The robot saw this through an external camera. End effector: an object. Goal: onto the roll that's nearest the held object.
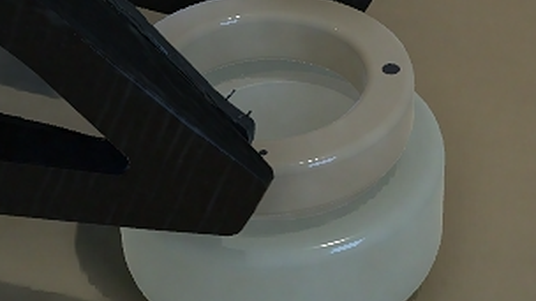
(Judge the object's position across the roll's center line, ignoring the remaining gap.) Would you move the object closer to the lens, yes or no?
Yes
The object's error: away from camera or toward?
Away from the camera.
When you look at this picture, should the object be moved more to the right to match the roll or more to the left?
right
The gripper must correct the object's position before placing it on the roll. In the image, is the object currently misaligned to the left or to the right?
To the left
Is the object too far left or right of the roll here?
left
